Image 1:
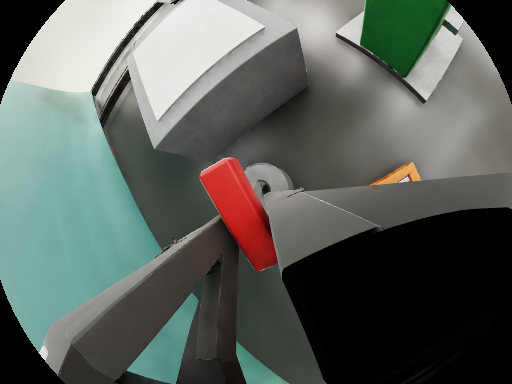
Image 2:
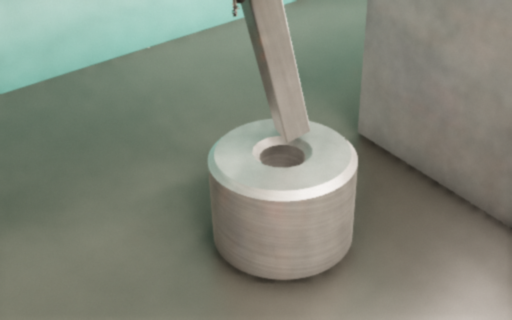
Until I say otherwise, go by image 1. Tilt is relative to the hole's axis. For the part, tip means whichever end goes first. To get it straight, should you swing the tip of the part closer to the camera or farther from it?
closer
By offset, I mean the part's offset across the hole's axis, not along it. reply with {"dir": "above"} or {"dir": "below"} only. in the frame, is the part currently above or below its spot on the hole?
{"dir": "above"}
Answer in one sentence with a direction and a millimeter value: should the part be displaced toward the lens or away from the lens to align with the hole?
It should be displaced 1.7 mm toward the lens.
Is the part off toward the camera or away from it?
away
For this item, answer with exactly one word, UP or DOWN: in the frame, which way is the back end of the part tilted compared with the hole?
DOWN
